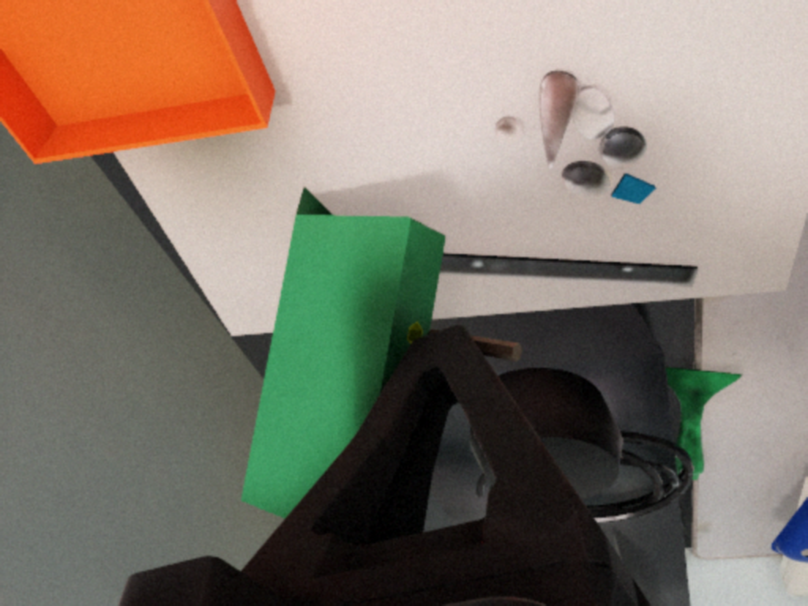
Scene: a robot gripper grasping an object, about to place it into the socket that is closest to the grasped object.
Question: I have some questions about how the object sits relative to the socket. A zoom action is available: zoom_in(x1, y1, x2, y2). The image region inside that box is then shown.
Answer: zoom_in(400, 210, 600, 410)
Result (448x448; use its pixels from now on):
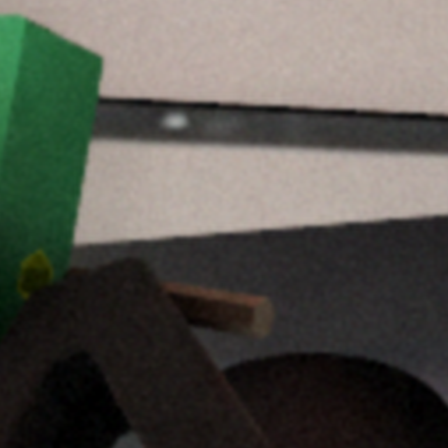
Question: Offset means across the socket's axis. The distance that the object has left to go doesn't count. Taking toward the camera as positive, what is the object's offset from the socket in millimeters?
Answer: -4.0 mm
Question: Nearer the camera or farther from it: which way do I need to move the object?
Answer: Nearer the camera.
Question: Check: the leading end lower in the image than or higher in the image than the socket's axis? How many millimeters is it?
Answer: Lower, 0.2 mm
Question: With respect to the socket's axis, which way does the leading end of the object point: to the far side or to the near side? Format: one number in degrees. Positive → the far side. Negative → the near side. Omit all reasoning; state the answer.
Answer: 7
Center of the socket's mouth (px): (35, 278)
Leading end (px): (70, 284)
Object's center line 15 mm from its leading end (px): (173, 302)
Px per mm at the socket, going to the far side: 4.8
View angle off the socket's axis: 56°
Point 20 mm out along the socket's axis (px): (186, 300)
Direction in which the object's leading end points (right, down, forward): [-0.73, -0.10, 0.68]
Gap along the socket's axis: 2.4 mm
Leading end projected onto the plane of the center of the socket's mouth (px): (54, 282)
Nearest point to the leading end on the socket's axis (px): (52, 280)
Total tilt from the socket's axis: 7°
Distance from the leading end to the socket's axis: 4.0 mm
